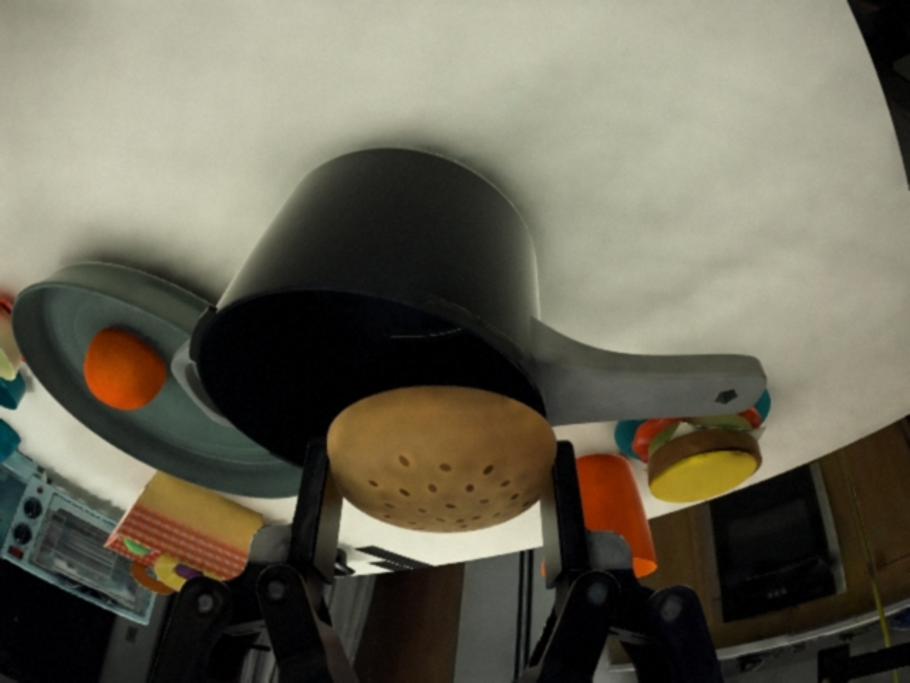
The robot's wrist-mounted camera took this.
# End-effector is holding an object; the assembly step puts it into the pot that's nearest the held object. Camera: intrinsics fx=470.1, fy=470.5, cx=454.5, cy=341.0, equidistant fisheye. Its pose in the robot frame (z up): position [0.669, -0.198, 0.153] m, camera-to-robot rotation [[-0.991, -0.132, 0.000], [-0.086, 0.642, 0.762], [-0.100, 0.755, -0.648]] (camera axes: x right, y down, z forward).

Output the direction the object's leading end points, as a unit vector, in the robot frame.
[0.07, 0.01, -1.00]
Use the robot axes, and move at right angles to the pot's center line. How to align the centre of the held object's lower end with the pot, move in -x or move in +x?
+x
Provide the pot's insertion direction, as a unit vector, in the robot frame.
[0.00, 0.00, -1.00]
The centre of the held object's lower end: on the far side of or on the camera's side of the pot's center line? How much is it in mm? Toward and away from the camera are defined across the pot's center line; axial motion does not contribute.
7.5 mm to the camera's side
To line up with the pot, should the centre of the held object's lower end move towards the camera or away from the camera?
away
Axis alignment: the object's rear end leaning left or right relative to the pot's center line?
right
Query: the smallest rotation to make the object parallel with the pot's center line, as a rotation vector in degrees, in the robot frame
[0, 4, 0]
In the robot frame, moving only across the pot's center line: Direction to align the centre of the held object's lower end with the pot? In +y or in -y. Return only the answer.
+y
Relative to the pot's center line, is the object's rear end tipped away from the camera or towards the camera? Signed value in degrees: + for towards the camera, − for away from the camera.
+1
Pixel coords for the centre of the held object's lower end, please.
[441, 450]
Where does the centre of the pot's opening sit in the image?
[363, 418]
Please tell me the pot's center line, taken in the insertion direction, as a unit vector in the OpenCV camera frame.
[0.10, -0.76, 0.65]
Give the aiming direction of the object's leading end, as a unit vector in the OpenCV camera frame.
[0.03, -0.76, 0.65]
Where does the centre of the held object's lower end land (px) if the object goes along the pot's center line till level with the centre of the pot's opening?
[445, 422]
